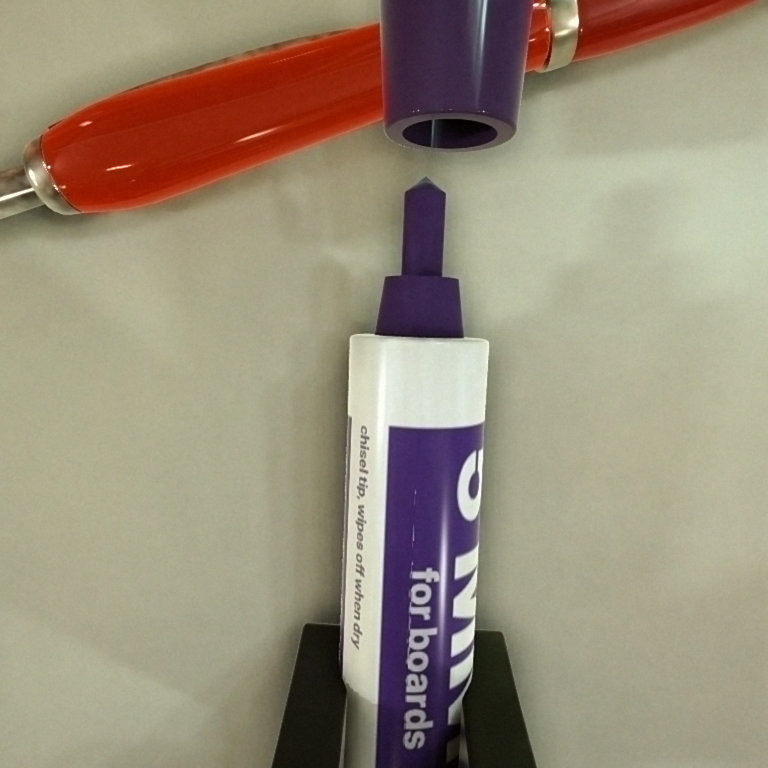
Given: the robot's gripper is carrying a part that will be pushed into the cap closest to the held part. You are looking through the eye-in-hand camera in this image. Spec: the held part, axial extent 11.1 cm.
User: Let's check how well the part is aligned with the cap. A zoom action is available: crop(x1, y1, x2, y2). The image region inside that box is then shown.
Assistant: crop(260, 110, 670, 520)
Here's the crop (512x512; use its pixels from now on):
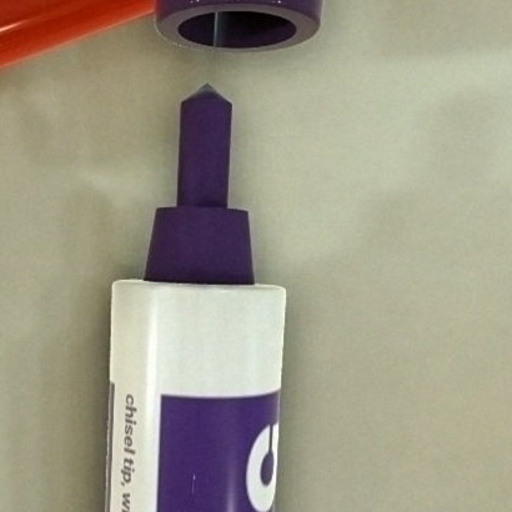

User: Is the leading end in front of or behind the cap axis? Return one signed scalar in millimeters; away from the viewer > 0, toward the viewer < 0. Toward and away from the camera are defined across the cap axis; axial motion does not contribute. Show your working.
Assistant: Leading end at (207, 82), cap at (236, 31)
Gap along the axis ≈ 4.9 mm
Pushed straight in, it lands at (209, 29)
Its miss has a component of 1.3 px toward the viewer
Scale that way ≈ 3.35 px/mm
Offset = 1.3 / 3.35 = 0.4 mm
Answer: -0.4

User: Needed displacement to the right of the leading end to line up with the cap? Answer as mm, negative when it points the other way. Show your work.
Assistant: Leading end at (207, 82), cap at (236, 31)
Gap along the axis ≈ 4.9 mm
Pushed straight in, it lands at (209, 29)
Its miss has a component of 27.4 px to the left
Scale that way ≈ 10.6 px/mm
Offset = 27.4 / 10.6 = 2.6 mm
Answer: 2.6

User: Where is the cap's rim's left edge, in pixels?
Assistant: (177, 30)

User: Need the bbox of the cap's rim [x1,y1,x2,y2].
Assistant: [177, 10, 296, 48]

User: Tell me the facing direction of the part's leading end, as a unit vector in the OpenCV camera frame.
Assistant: [0.04, -0.99, -0.11]

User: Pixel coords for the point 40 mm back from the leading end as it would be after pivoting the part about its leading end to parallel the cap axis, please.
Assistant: (190, 490)

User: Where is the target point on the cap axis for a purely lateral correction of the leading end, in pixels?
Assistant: (234, 84)
